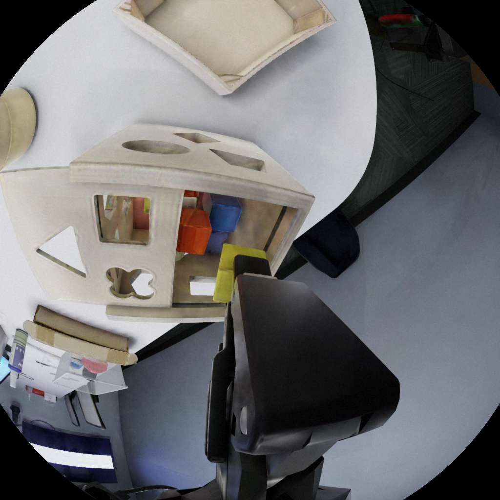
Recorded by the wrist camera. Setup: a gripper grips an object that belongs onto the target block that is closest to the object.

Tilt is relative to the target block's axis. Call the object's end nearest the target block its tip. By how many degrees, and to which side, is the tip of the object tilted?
14° to the right

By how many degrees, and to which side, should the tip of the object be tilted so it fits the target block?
14° to the left

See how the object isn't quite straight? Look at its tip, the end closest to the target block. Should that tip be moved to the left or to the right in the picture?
Left

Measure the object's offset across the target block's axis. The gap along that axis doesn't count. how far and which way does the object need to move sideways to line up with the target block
1.8 mm left

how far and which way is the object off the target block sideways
1.8 mm right

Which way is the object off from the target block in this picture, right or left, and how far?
Right, 1.8 mm

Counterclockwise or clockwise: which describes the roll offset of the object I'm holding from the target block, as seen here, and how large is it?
Counterclockwise, 5°.

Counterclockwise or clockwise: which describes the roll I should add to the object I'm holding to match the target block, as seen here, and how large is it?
Clockwise, 5°.

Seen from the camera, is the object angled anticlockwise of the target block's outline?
Yes

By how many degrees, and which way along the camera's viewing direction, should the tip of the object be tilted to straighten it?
11° toward the camera

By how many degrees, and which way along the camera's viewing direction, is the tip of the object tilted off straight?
11° away from the camera
